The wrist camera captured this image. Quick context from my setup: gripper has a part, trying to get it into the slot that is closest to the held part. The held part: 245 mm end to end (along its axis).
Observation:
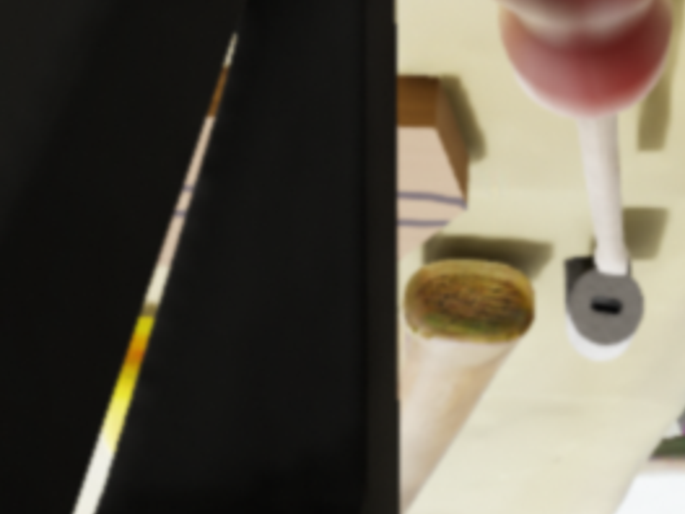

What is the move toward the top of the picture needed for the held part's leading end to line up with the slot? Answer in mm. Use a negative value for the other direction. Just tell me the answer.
-2.7

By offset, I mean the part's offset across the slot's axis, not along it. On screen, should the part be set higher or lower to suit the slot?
lower

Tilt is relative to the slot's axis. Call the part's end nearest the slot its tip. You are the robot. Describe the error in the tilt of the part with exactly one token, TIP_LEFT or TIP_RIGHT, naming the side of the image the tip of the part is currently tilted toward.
TIP_RIGHT

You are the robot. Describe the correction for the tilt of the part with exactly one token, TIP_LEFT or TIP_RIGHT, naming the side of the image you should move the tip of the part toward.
TIP_LEFT

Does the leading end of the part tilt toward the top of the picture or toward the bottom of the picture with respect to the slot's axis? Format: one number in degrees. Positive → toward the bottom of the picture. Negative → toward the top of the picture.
-1

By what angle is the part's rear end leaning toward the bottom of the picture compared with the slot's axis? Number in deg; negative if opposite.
1
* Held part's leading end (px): [613, 271]
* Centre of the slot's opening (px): [606, 305]
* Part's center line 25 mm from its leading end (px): [611, 251]

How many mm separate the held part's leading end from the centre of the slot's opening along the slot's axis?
Unclear from nearly end-on: roughly 11 to 42 mm. A side view would help.
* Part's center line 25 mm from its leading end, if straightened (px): [619, 249]
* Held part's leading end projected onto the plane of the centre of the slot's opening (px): [606, 294]
